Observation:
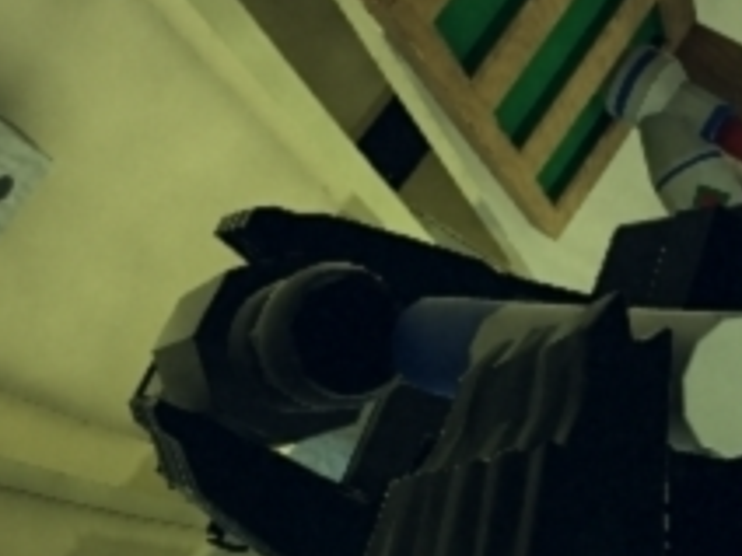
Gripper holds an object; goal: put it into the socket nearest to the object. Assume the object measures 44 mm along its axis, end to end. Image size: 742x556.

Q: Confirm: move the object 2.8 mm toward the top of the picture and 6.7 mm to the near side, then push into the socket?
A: No. Tilt the object's back end 9° toward the top of the picture, pivoting on its leading end. Then make that move, and guide it straight in.
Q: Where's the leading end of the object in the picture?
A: (431, 343)
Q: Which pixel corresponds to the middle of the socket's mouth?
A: (348, 332)
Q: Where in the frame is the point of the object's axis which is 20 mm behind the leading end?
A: (539, 360)
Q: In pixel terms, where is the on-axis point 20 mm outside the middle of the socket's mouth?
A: (430, 309)
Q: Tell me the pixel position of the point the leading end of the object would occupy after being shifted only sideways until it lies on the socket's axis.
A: (356, 330)
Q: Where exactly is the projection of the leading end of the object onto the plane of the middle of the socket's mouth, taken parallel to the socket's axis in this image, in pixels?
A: (421, 345)
